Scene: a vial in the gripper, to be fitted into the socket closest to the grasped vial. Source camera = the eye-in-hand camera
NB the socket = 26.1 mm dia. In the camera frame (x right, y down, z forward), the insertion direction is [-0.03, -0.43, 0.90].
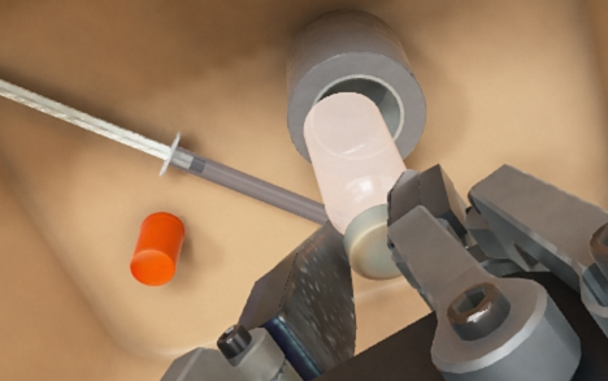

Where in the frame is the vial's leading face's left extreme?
(303, 132)
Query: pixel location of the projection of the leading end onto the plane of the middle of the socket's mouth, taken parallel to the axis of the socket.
(340, 116)
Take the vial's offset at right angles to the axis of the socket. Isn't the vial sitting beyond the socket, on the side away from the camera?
No
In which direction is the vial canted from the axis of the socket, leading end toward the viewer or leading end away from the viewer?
toward
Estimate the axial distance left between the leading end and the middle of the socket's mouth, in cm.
0.40 cm
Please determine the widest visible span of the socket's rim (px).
88 px
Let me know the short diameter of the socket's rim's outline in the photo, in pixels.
78 px
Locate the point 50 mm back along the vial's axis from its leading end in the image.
(388, 247)
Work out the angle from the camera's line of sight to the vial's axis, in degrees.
38.4°
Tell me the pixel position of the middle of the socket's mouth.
(357, 118)
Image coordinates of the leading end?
(341, 122)
